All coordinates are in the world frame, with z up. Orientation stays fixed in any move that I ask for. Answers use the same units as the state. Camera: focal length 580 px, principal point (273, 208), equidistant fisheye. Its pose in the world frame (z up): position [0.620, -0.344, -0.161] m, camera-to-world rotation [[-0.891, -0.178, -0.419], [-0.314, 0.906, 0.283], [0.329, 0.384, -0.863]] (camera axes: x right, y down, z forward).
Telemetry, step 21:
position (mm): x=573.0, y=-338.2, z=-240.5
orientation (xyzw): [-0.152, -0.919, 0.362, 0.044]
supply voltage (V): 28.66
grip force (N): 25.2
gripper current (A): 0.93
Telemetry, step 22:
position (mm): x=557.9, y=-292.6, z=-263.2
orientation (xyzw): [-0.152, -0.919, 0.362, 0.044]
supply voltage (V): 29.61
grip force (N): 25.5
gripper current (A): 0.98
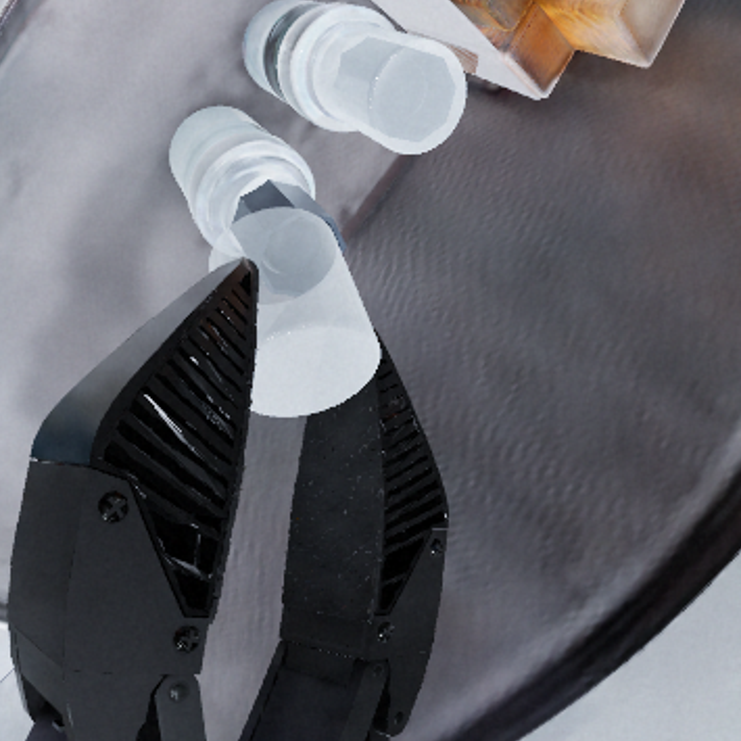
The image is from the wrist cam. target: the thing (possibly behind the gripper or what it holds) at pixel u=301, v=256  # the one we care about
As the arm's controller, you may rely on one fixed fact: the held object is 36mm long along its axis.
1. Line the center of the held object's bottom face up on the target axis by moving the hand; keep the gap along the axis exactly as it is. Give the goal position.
x=545.4, y=-290.6, z=-263.2
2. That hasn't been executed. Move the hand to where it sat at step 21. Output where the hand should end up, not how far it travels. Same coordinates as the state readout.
x=573.0, y=-338.2, z=-240.5
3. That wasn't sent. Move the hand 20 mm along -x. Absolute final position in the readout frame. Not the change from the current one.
x=537.9, y=-292.6, z=-263.2
